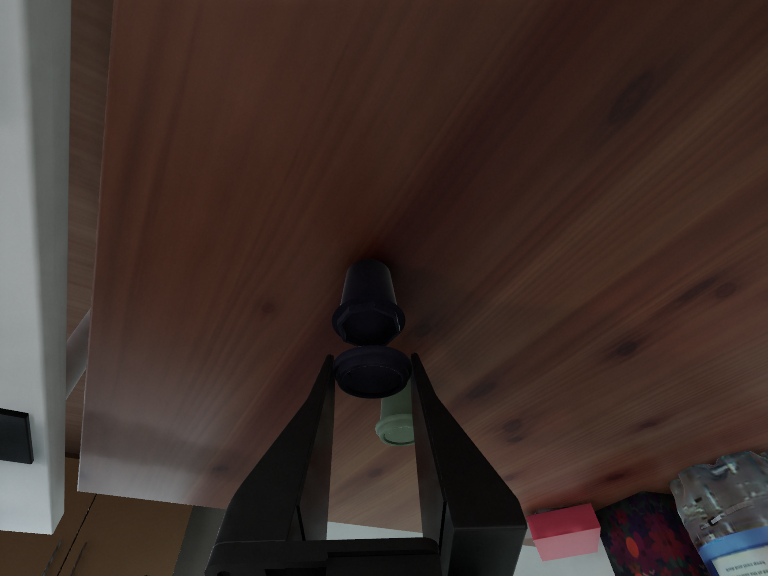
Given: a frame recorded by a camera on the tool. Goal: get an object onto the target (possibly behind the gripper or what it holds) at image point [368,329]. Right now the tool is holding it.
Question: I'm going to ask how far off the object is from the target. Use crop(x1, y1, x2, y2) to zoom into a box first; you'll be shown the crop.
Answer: crop(320, 270, 440, 390)
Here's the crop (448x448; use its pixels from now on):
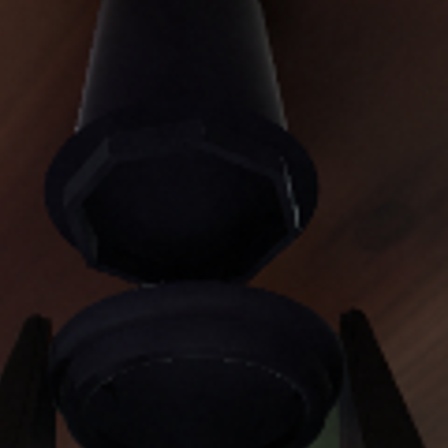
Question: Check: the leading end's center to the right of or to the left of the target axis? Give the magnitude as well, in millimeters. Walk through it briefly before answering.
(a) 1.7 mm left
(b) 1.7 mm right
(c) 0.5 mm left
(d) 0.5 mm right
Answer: Leading end at (196, 366), target at (181, 222)
Gap along the axis ≈ 18.3 mm
Pushed straight on, it lands at (194, 247)
Its miss has a component of 13.2 px to the right
Scale that way ≈ 7.78 px/mm
Offset = 13.2 / 7.78 = 1.7 mm
Answer: b
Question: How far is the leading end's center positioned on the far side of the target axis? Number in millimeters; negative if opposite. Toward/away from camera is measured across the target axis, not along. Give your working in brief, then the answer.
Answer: Leading end at (196, 366), target at (181, 222)
Gap along the axis ≈ 18.3 mm
Pushed straight on, it lands at (194, 247)
Its miss has a component of 25.5 px further from the camera
Scale that way ≈ 4.98 px/mm
Offset = 25.5 / 4.98 = 5.1 mm
Answer: 5.1
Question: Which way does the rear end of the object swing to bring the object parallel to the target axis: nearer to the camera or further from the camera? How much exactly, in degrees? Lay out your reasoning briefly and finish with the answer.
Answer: If it were straight, the object would be seen about 56° from end-on
It's seen about 58° from end-on
Its rear end leans 58 - 56 = 2° further from the camera, so its leading end points nearer to the camera
Answer: 2 degrees nearer
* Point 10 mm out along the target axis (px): (181, 285)
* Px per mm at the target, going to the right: 7.9
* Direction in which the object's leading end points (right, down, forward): [-0.02, -0.73, 0.69]
